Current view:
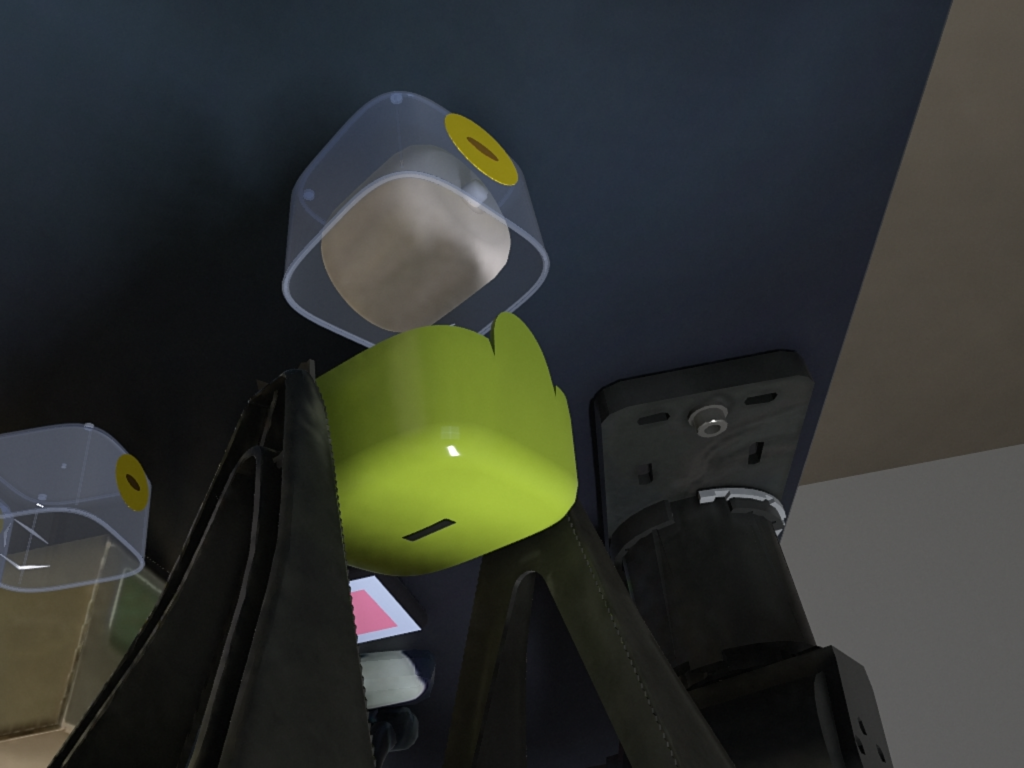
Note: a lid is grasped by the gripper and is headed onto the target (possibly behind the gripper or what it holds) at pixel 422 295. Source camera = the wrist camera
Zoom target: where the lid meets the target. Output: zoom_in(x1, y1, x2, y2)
zoom_in(130, 50, 610, 530)
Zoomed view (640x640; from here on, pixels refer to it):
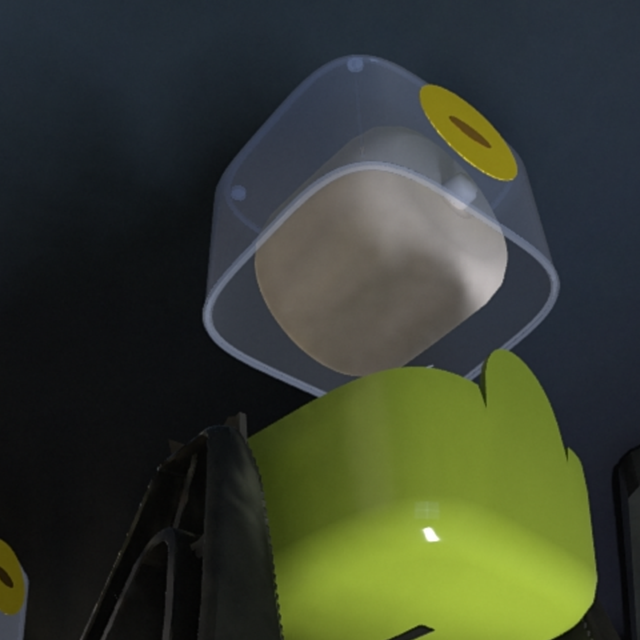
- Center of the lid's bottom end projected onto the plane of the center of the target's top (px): x=368, y=298
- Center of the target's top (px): x=390, y=327
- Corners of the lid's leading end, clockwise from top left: x=238, y=484, x=495, y=340, x=534, y=369, x=283, y=505
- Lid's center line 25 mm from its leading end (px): x=394, y=597
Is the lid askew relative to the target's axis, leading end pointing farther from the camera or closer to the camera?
Closer
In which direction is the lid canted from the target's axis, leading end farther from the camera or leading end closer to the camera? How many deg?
Closer, 4°
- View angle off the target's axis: 46°
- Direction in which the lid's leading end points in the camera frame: [-0.14, -0.83, 0.54]
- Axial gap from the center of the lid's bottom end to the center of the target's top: 25.2 mm
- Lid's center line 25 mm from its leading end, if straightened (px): x=394, y=590
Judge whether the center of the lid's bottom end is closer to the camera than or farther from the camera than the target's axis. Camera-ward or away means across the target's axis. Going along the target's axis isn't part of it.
Closer
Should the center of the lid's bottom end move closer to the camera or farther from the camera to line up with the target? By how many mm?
Farther, 6.6 mm
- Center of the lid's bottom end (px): x=379, y=429
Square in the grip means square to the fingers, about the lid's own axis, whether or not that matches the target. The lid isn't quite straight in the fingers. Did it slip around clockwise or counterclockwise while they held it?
It slipped around clockwise, 10 degrees.
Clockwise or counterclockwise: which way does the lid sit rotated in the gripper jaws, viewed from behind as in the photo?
Clockwise
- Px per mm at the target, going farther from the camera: 4.5
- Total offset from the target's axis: 7.2 mm
